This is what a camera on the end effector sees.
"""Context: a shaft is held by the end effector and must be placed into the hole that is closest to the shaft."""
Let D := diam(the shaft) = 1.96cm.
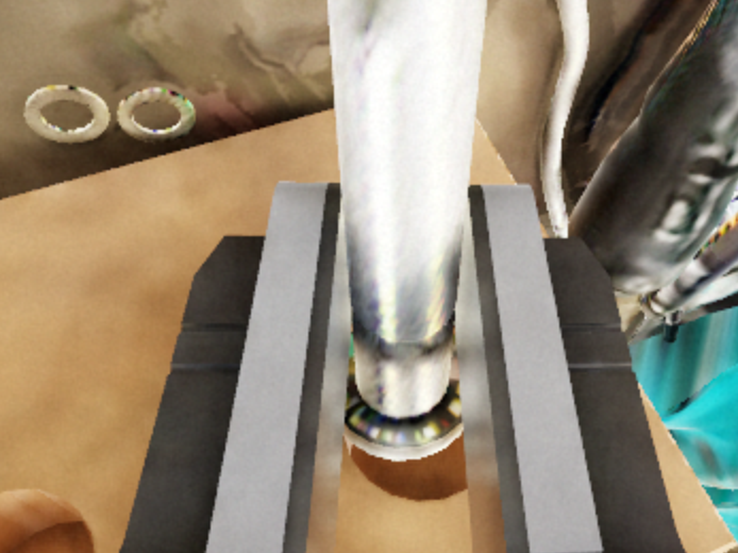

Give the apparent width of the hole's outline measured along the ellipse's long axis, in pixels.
162 px
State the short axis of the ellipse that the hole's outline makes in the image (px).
158 px
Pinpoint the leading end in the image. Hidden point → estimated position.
(402, 393)
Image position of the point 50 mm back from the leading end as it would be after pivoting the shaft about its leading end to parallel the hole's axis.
(401, 153)
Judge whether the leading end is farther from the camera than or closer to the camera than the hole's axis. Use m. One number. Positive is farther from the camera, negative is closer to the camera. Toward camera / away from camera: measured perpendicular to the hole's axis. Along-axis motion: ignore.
-0.0006
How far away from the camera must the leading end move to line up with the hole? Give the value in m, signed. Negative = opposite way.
0.0006
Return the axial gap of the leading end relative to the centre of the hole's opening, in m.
0.0100 m
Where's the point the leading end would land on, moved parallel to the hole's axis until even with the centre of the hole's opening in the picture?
(402, 418)
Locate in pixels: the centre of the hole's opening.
(423, 415)
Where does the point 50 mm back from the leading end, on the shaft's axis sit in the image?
(406, 91)
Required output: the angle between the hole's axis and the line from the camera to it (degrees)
19.7°
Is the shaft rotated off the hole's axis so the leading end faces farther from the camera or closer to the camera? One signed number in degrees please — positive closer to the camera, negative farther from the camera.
8.4
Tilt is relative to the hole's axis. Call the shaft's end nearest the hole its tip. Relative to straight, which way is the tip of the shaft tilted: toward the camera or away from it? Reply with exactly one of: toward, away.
toward
